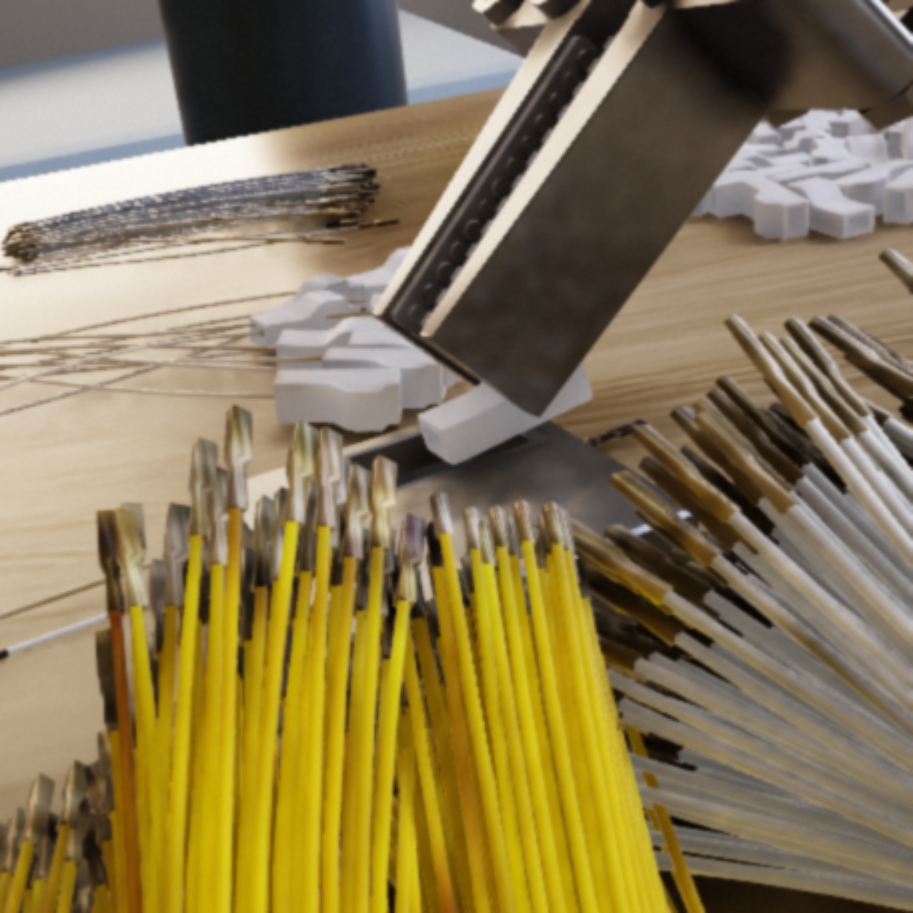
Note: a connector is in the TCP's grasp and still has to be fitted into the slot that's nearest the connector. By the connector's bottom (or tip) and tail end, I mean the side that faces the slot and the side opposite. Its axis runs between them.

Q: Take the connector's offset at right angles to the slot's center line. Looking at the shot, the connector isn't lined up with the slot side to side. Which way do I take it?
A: Left
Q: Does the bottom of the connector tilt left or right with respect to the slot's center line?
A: right
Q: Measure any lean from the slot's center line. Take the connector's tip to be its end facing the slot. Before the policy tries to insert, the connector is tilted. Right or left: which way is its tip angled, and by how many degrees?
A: Right, 10 degrees
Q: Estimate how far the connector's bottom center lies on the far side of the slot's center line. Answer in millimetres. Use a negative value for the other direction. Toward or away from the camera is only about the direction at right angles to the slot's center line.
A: 2
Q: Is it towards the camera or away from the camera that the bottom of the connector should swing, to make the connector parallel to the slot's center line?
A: away
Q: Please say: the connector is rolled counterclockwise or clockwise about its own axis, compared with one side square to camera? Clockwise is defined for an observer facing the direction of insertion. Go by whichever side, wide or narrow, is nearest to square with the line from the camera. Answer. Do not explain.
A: counterclockwise
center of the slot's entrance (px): (427, 453)
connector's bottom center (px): (509, 424)
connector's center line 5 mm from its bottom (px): (501, 398)
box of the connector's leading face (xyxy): [426, 385, 594, 467]
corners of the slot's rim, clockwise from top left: (326, 465), (487, 412), (531, 441), (361, 499)
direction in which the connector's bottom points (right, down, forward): [0.33, 0.87, 0.36]
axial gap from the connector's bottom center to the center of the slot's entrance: 3 mm
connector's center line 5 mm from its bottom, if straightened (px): (507, 397)
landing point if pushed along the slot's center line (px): (511, 438)
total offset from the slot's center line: 14 mm
